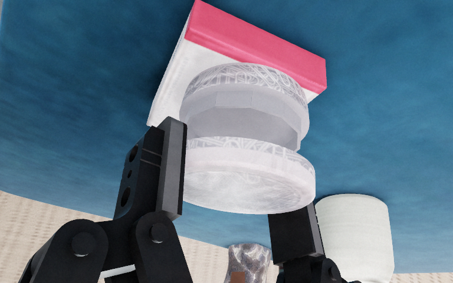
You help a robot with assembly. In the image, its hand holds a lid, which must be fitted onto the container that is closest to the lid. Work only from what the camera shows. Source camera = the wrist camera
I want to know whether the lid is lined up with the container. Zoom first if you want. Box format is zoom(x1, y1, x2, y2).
zoom(100, 0, 380, 280)
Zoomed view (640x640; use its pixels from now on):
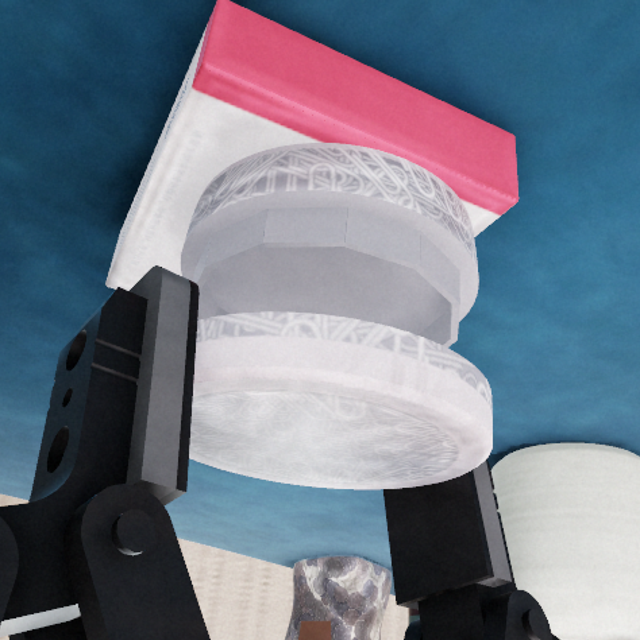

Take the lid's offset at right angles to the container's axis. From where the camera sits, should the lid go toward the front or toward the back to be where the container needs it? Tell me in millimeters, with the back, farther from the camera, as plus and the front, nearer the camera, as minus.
+8 mm

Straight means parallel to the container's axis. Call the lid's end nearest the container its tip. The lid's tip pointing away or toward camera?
toward

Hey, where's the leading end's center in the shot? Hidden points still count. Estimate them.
(314, 392)

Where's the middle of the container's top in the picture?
(323, 321)

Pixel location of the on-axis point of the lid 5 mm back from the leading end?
(311, 418)

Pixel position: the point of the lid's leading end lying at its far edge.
(309, 443)

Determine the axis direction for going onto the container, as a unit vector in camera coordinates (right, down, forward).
[0.11, -0.87, 0.49]

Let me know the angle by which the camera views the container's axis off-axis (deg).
60.3 degrees

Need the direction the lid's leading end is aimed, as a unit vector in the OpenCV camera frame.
[0.12, -0.89, 0.45]

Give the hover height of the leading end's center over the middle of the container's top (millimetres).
20 mm

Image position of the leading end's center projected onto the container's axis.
(314, 409)

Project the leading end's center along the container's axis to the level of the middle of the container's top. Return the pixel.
(323, 300)

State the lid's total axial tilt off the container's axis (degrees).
2.8 degrees
